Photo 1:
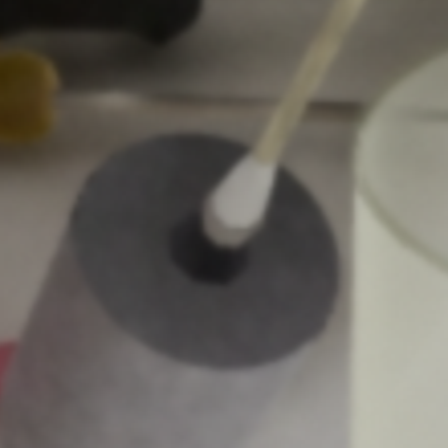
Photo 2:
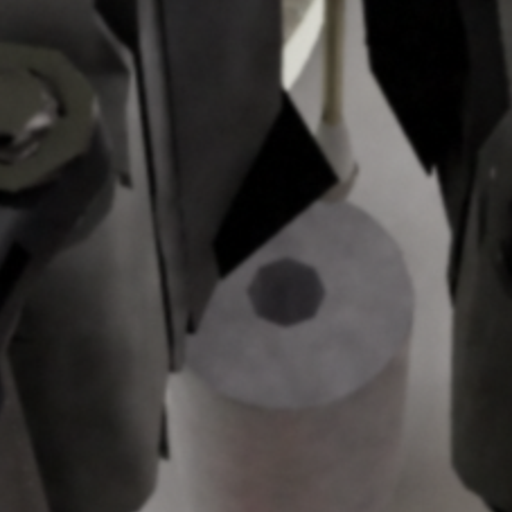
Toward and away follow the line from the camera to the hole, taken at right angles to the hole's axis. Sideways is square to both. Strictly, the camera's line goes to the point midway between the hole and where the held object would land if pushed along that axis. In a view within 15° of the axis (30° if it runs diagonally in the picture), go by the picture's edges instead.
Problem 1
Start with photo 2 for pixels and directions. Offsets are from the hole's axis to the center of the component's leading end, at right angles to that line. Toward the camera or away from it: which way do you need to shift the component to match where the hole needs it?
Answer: Toward
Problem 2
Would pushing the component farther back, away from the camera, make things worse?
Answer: Yes
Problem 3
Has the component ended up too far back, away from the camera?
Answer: Yes
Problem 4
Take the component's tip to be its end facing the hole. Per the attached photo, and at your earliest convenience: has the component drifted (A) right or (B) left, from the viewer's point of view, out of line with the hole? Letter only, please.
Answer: A
